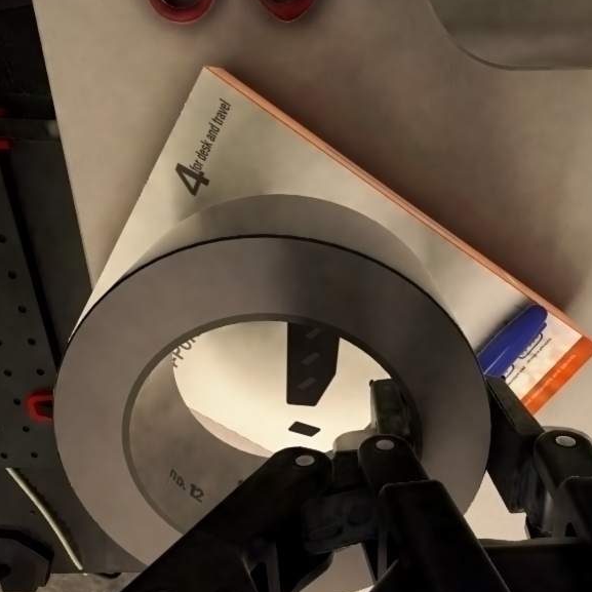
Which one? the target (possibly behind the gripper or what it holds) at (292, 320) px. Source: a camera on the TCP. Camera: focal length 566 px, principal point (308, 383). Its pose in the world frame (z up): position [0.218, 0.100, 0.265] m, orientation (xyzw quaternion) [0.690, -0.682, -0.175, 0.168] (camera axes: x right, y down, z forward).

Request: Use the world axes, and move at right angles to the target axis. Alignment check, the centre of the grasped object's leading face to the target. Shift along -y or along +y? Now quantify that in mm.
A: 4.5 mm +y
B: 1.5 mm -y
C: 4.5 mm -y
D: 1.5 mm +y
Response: B
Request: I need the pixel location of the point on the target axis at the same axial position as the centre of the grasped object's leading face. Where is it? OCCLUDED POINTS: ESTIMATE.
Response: (287, 372)
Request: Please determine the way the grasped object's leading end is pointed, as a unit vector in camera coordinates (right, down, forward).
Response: [0.02, -0.48, 0.88]
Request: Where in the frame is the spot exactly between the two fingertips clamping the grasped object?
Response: (435, 410)
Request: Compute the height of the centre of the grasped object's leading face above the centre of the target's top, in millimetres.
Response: 48.7
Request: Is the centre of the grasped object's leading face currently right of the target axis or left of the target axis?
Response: left
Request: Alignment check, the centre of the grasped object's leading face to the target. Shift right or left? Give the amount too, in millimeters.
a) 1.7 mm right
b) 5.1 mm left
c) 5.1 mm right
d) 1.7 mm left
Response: a
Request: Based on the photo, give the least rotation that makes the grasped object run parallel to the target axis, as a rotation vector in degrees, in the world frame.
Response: [0, 0, 0]
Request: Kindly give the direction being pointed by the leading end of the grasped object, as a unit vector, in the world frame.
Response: [0.01, 0.00, -1.00]
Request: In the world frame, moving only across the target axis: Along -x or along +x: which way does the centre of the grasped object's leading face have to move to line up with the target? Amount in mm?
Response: 1.6 mm -x
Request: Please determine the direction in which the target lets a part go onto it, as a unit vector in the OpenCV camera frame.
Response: [0.01, -0.47, 0.88]
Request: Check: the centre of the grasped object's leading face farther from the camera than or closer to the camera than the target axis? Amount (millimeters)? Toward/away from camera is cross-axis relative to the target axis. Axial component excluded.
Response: 1.4 mm closer
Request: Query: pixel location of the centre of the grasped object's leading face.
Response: (282, 368)
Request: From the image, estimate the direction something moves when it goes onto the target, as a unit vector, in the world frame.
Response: [0.00, 0.00, -1.00]
